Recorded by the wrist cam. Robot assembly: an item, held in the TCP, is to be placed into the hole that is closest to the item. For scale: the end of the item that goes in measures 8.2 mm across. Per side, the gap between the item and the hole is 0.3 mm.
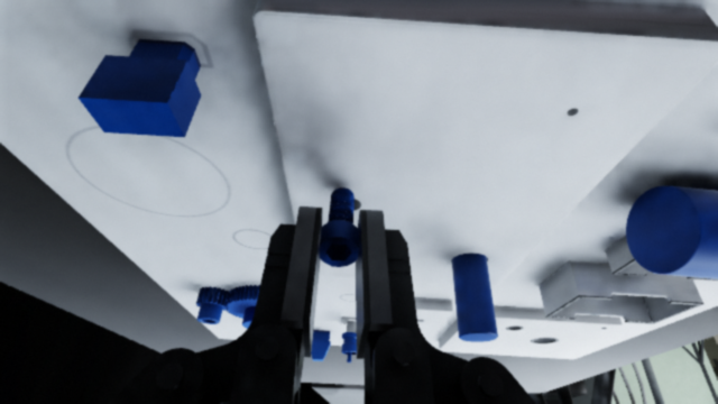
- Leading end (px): [342, 196]
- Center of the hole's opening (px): [349, 204]
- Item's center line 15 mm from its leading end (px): [340, 224]
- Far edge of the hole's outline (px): [348, 210]
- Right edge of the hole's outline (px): [360, 205]
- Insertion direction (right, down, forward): [0.05, -0.84, 0.54]
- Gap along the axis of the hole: 0.003 m
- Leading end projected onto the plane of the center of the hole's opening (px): [343, 189]
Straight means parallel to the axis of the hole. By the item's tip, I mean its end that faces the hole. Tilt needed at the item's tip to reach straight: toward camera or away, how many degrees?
Toward, 20°
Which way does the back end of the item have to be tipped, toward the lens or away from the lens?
Away from the lens
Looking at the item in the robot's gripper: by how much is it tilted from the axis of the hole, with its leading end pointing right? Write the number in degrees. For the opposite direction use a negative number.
-1
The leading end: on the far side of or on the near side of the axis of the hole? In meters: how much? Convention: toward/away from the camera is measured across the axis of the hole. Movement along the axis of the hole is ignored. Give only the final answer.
0.010 m to the near side
